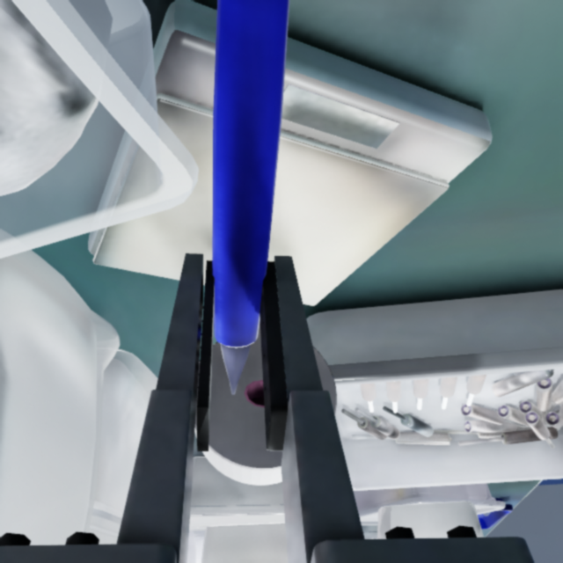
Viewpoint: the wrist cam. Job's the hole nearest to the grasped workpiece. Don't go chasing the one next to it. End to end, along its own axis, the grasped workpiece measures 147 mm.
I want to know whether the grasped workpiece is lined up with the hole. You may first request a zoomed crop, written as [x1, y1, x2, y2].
[140, 320, 320, 500]
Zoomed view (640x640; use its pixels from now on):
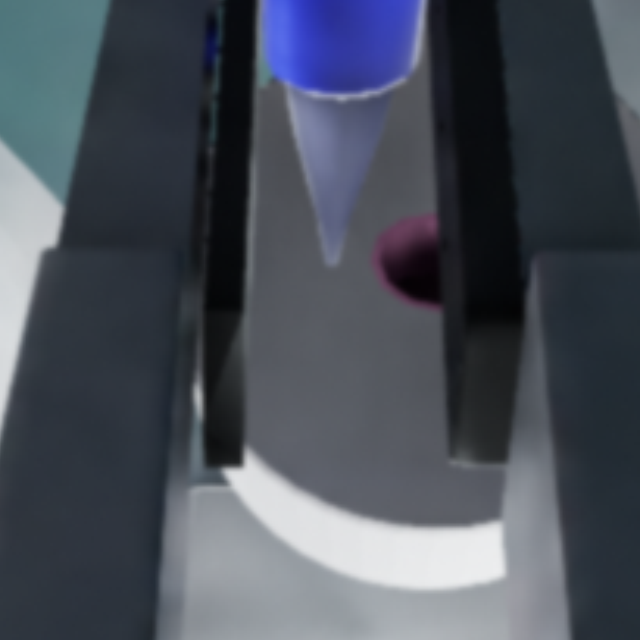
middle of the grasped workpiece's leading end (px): [331, 264]
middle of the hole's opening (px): [438, 262]
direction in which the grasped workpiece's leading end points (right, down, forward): [-0.09, 0.68, 0.72]
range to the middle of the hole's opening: 19.6 cm
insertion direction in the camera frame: [-0.06, 0.48, 0.87]
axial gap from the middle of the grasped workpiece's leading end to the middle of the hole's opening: 20.9 mm
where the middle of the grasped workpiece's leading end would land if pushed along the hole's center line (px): [332, 340]
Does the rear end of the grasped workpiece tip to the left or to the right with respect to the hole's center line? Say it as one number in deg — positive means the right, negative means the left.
1
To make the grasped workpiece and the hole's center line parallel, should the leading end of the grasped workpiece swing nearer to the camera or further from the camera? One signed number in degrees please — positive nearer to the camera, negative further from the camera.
-15
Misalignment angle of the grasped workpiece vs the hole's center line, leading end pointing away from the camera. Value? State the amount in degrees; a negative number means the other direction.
-15
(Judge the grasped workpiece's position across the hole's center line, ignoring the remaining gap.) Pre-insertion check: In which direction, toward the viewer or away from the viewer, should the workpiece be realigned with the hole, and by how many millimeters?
Away from the viewer, 7.5 mm
